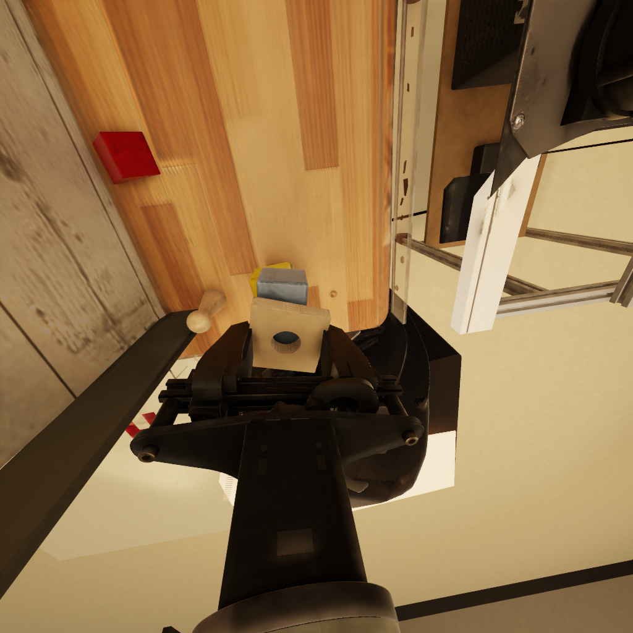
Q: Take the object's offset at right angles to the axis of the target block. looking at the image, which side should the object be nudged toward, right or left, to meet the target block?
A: left

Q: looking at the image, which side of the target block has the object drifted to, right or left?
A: right

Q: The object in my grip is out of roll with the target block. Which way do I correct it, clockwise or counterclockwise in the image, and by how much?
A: Counterclockwise, by 7°.

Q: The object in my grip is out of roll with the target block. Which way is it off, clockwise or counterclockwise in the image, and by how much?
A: Clockwise, by 7°.

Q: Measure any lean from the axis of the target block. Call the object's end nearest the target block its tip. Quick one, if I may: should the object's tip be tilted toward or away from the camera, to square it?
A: Away

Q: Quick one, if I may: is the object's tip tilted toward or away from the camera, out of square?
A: Toward
